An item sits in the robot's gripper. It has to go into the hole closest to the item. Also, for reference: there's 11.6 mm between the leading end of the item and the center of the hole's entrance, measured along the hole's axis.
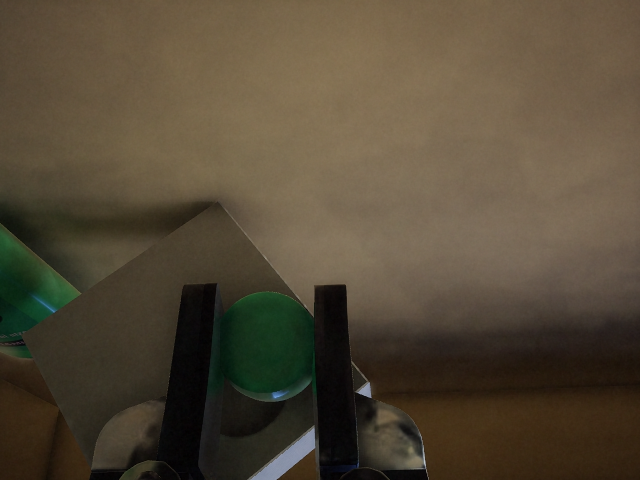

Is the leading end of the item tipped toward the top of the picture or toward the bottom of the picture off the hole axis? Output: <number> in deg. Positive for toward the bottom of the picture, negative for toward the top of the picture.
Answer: -7

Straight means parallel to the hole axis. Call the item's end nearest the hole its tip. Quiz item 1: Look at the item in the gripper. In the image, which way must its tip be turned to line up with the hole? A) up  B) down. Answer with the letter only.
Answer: B

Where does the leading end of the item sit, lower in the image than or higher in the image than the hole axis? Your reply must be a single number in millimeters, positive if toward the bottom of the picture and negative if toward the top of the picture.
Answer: -5.3

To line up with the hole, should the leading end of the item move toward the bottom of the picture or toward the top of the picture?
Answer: down

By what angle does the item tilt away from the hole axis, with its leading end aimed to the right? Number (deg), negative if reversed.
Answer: -5

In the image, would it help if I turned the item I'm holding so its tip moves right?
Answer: Yes
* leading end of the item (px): (271, 351)
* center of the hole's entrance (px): (241, 387)
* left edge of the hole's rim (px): (194, 388)
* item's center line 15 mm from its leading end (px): (264, 339)
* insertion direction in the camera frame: [0.10, 0.47, 0.88]
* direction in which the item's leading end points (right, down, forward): [0.02, 0.35, 0.94]
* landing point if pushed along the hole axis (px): (279, 365)
